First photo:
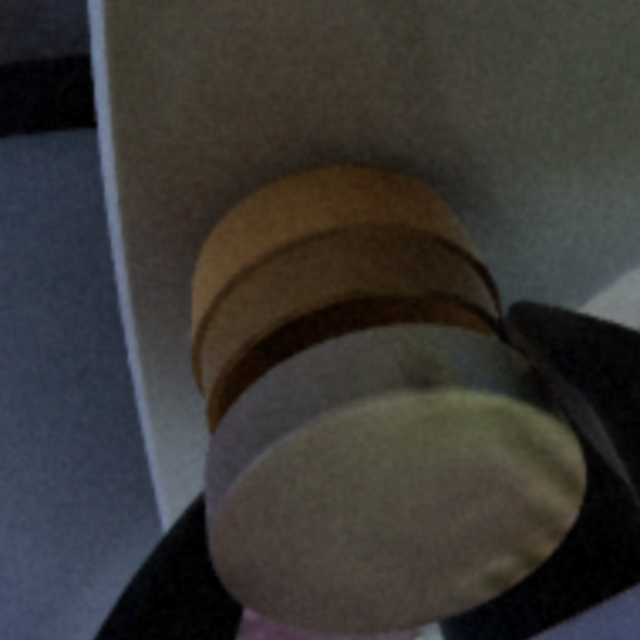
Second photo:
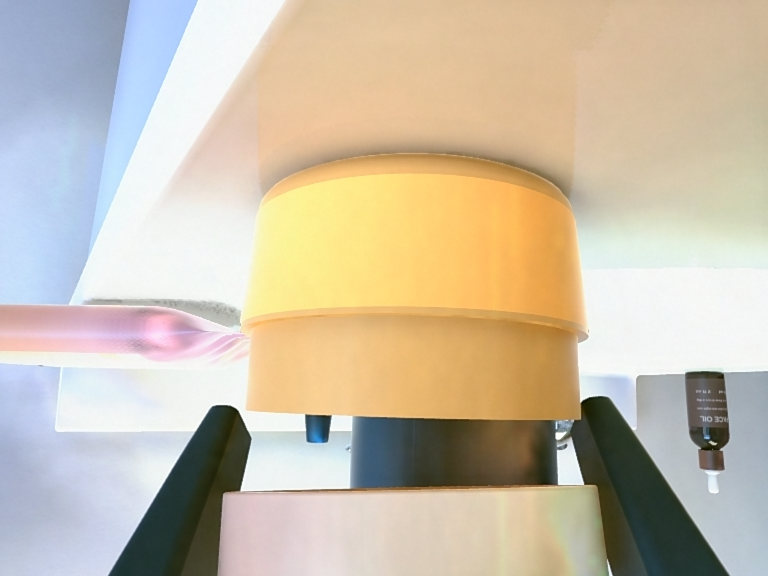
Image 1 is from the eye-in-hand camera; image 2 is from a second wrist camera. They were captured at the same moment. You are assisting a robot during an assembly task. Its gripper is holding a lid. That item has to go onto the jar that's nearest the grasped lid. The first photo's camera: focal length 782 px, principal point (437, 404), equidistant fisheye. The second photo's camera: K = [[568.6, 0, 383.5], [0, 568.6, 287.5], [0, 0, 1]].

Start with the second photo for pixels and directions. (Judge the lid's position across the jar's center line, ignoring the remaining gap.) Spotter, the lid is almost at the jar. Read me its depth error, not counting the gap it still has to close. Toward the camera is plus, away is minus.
-2.8 mm
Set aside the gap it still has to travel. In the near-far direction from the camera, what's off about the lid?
It's too far from the camera.
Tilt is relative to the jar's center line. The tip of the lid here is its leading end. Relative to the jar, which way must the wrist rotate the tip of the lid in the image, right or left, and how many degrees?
Right, 2.8 degrees
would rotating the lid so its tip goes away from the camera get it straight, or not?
no
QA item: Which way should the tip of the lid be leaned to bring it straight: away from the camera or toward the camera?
The tip should be leaned 7.5° toward the camera.
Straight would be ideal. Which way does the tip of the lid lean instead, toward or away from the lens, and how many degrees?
Away from the lens, 7.5°
